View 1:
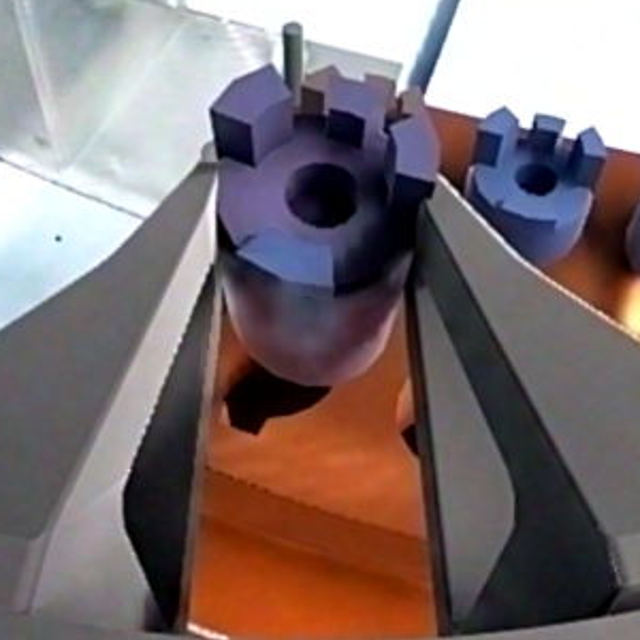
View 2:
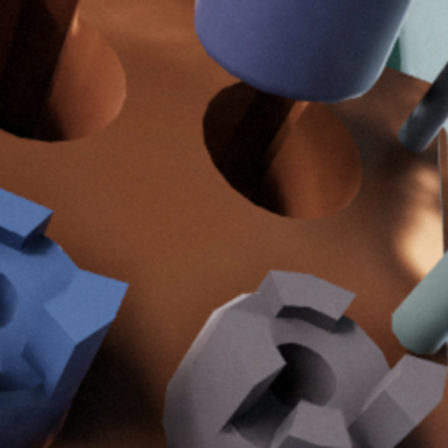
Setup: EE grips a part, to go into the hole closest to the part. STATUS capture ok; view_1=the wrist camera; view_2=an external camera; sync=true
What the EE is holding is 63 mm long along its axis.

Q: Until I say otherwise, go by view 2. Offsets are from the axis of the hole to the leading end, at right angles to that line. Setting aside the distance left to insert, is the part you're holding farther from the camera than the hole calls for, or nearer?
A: Nearer
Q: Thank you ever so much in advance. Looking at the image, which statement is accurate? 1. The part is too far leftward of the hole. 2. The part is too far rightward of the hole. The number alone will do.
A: 1
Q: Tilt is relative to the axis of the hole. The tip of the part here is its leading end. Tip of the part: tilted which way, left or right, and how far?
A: 8° to the right
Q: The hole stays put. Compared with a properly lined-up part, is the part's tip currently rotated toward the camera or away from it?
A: The tip is rotated 9° toward the camera.
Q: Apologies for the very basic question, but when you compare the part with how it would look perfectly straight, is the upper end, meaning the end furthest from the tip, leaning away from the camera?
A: Yes
